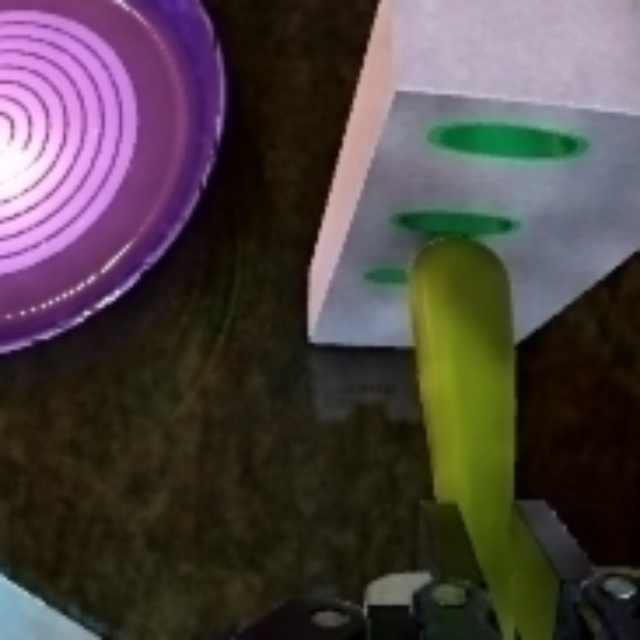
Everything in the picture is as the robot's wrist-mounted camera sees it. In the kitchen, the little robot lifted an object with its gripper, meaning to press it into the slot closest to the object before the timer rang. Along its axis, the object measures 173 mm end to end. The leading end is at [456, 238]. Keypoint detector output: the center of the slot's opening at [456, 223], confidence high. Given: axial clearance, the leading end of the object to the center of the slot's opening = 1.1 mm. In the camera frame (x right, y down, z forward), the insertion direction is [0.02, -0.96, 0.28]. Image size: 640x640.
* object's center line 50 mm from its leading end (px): [471, 459]
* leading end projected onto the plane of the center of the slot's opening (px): [455, 234]

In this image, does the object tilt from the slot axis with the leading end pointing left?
yes

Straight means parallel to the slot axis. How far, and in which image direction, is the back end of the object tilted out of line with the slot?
3° to the right

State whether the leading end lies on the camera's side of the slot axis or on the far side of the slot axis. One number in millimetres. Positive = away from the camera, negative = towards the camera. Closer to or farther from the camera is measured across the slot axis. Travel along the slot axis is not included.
6.7

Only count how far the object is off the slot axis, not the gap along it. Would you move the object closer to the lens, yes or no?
Yes

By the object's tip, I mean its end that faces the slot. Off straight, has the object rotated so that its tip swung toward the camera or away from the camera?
Away from the camera

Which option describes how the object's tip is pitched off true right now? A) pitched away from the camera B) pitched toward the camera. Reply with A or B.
A
